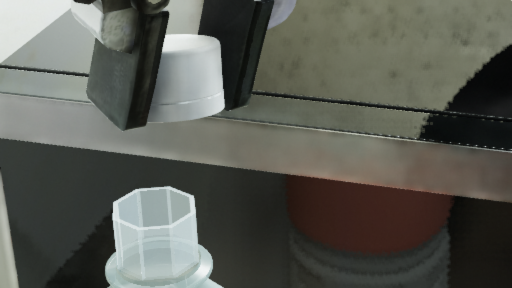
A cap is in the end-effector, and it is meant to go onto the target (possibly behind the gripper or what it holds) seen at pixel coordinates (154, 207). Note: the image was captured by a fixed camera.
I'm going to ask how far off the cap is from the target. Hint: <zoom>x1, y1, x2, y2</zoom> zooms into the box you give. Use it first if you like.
<zoom>40, 0, 320, 280</zoom>
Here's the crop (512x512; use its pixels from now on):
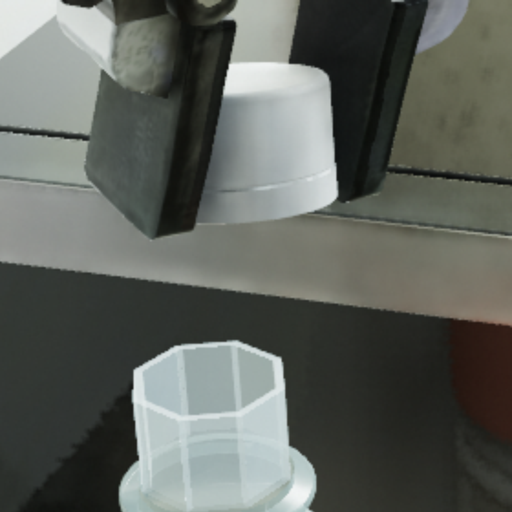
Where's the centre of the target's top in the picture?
[208, 379]
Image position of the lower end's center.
[240, 201]
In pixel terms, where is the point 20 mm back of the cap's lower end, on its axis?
[232, 78]
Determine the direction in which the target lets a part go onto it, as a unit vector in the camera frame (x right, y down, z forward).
[0.03, 0.89, 0.46]
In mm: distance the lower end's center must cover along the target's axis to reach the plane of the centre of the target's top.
26.0 mm
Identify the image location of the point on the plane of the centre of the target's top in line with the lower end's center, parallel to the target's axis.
[250, 343]
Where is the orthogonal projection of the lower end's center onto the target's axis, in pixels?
[196, 234]
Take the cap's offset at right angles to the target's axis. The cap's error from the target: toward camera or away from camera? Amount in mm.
Away from camera, 10.5 mm.
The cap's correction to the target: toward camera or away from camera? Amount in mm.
Toward camera, 10.5 mm.
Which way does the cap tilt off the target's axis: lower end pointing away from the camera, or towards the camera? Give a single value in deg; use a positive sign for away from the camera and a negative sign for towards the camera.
-13
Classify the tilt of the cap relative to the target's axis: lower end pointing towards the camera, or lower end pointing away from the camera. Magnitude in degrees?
Towards, 13 deg
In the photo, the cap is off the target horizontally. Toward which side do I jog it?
The left side
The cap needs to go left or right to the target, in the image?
Left
